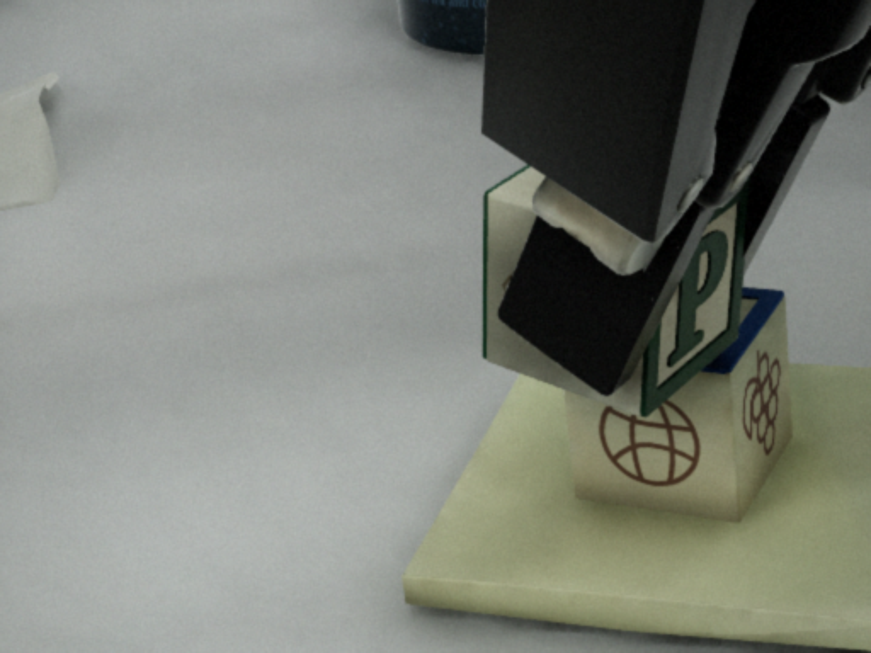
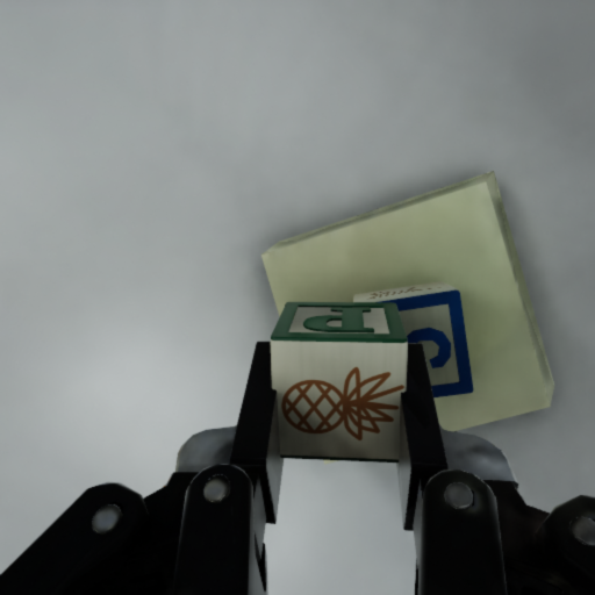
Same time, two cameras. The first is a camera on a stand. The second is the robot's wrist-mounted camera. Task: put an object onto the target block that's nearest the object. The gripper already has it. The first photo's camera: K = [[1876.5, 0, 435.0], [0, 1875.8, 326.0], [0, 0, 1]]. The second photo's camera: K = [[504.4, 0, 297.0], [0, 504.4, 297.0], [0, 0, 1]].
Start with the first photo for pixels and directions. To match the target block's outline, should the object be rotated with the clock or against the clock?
against

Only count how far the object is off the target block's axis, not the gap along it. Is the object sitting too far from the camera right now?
No

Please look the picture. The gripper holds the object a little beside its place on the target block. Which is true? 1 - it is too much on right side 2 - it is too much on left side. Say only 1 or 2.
2

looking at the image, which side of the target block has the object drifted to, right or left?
left

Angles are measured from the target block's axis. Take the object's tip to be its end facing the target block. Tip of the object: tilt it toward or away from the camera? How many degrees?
Toward, 4°

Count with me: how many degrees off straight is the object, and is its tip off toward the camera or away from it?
4 degrees, away from the camera.

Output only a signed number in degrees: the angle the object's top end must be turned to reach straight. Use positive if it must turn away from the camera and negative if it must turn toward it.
4

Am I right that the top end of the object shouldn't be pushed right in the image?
Yes
